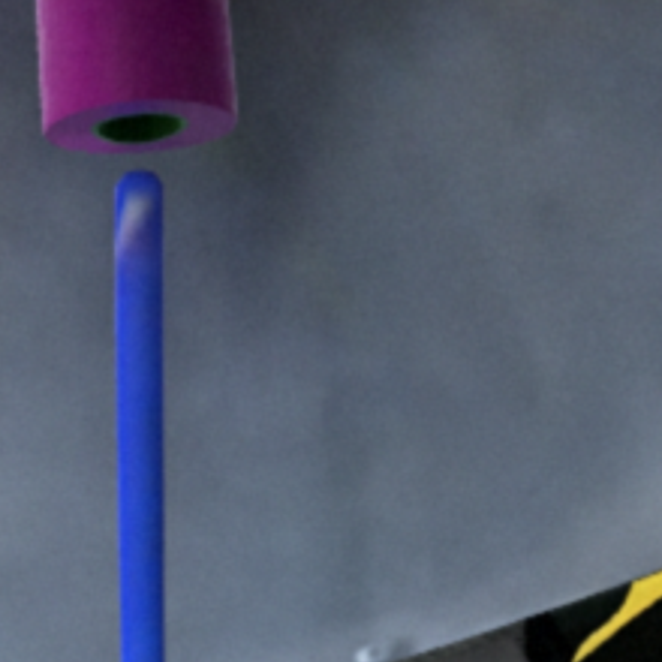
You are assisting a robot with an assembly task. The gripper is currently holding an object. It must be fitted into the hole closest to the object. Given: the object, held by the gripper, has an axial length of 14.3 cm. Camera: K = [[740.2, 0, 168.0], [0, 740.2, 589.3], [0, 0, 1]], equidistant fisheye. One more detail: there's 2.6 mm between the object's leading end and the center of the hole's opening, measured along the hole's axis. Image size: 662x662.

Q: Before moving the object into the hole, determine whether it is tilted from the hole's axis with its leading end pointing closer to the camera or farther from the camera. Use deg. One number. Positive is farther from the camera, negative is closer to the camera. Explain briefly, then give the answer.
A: If it were straight, the object would be seen about 77° from end-on
It's seen about 76° from end-on
Its back end leans 77 - 76 = 1° closer to the camera, so its leading end points farther from the camera
Final answer: 1
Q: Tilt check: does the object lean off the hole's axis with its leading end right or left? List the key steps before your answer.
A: Leading end at (139, 171)
50 mm back along its center line: (142, 570)
If it were straight, that would be at (166, 567)
The difference has a component of 24.3 px left
At about 7.8 px/mm, that's 24.3 / 7.8 = 3.1 mm
Its back end leans asin(3.1 / 50) = 4° that way, so its leading end points right
Final answer: Right
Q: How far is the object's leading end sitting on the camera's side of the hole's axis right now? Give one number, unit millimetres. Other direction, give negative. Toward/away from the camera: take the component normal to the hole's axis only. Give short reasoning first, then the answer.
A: Leading end at (139, 171), hole at (140, 129)
Gap along the axis ≈ 2.6 mm
Pushed straight in, it lands at (138, 151)
Its miss has a component of 22.1 px farther from the camera
Scale that way ≈ 2.24 px/mm
Offset = 22.1 / 2.24 = 9.9 mm
Final answer: -9.9
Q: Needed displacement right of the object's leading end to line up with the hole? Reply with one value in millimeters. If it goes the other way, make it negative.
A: 0.5
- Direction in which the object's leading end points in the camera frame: [0.00, -0.95, -0.31]
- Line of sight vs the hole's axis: 73 deg
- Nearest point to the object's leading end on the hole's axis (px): (142, 151)
